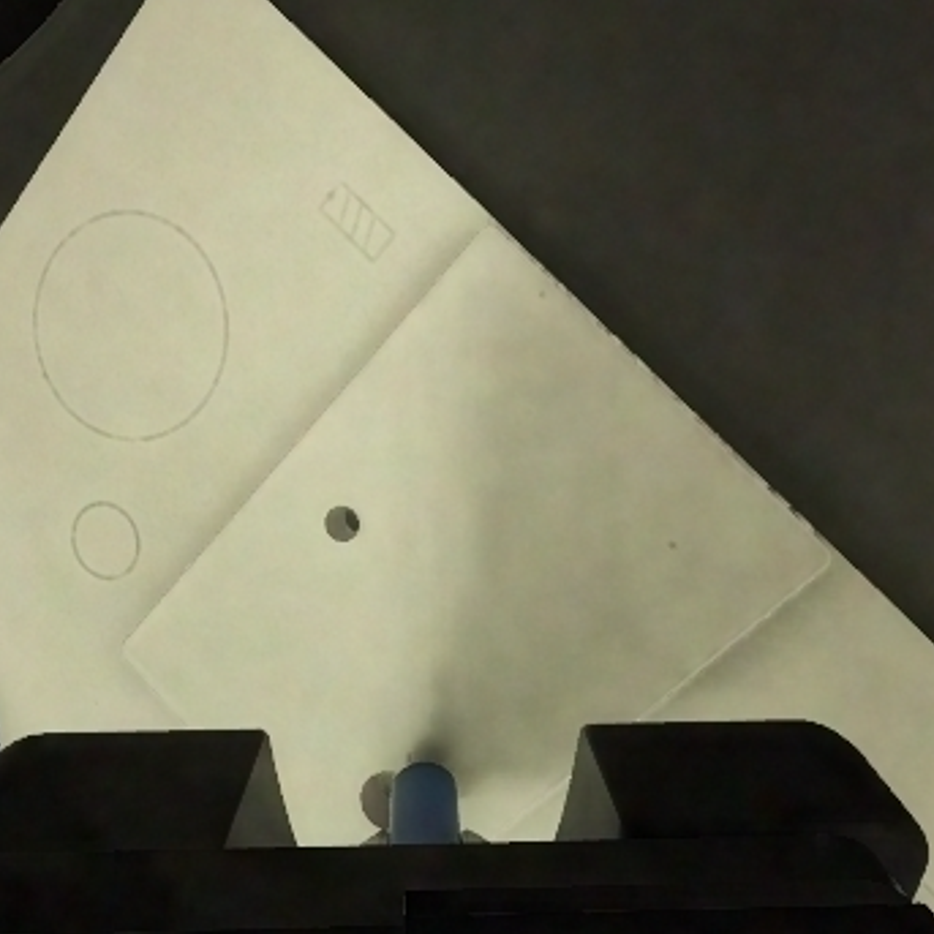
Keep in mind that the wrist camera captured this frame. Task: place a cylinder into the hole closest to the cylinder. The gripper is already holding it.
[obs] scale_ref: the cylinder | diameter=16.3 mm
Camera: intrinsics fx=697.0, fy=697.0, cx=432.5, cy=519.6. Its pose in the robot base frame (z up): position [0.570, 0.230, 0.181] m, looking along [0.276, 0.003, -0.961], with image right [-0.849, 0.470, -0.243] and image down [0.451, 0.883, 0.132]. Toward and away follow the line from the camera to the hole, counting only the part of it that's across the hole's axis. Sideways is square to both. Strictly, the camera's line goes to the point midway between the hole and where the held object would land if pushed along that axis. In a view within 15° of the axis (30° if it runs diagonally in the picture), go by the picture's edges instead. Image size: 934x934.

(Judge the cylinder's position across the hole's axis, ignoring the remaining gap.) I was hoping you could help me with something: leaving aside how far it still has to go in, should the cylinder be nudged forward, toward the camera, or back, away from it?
back

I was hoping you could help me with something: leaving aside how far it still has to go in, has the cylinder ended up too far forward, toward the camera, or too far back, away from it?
forward

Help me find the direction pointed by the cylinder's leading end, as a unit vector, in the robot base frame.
[0.16, -0.25, -0.96]

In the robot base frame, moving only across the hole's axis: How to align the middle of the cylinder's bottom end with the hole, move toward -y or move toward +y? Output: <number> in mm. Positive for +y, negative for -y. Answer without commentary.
1

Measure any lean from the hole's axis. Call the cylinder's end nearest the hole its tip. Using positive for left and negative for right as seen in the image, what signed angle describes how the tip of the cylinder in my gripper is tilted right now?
17°

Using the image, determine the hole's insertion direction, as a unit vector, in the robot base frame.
[0.00, 0.00, -1.00]

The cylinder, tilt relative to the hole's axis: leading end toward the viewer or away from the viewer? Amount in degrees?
0 deg
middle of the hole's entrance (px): [391, 802]
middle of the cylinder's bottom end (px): [424, 788]
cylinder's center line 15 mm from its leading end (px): [424, 831]
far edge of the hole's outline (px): [377, 827]
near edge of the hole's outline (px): [404, 776]
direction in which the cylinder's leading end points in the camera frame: [-0.02, -0.27, 0.96]
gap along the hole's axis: 4 mm
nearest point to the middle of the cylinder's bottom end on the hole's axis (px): [386, 809]
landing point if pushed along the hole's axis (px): [427, 781]
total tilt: 17 deg
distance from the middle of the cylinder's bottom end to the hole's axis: 12 mm
